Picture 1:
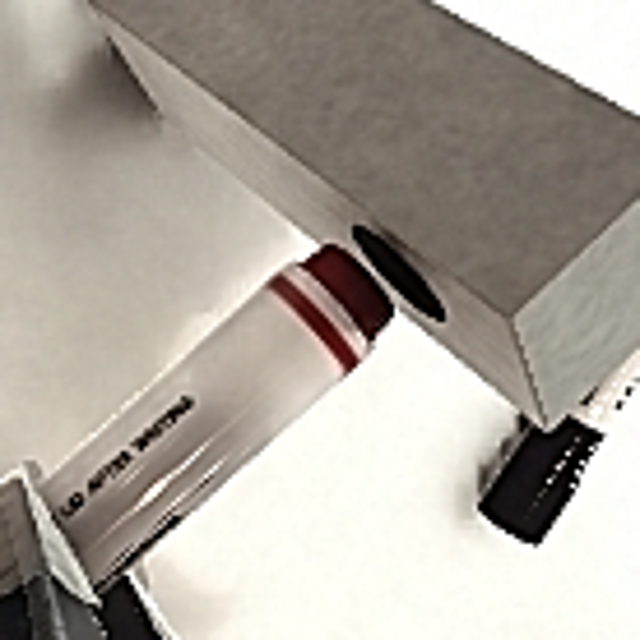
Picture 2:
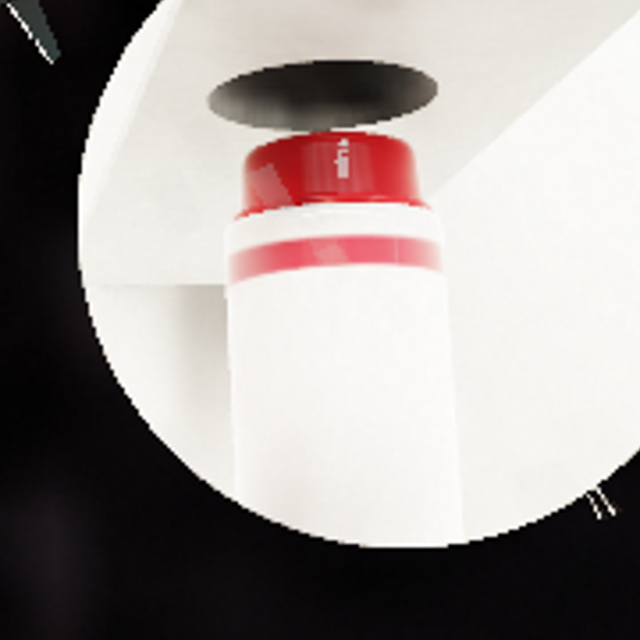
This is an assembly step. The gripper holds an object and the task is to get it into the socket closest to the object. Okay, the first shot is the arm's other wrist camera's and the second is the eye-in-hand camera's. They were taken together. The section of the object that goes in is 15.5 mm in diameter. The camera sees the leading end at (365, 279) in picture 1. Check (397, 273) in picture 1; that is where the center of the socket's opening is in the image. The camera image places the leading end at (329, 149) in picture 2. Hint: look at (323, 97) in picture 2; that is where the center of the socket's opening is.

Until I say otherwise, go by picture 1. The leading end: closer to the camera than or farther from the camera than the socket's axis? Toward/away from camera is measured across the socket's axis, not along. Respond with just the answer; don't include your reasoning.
Farther
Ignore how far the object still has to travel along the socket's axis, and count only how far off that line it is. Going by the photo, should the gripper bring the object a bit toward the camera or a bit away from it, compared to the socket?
A bit toward the camera, 2.6 mm.
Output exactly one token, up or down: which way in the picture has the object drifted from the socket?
up
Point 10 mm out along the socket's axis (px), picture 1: (337, 329)
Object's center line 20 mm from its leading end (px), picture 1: (244, 386)
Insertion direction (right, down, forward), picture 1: [0.73, -0.68, 0.05]
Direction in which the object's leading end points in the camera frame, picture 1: [0.75, -0.66, 0.04]
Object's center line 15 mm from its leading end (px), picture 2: (341, 357)
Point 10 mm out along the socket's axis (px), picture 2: (332, 236)
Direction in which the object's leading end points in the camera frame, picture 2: [-0.07, -0.98, 0.20]
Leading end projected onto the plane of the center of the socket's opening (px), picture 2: (327, 111)
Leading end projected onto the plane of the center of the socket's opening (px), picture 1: (381, 263)
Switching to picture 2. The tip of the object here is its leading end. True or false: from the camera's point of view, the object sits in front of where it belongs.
False
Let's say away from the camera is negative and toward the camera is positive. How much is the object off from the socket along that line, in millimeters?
-3.4 mm
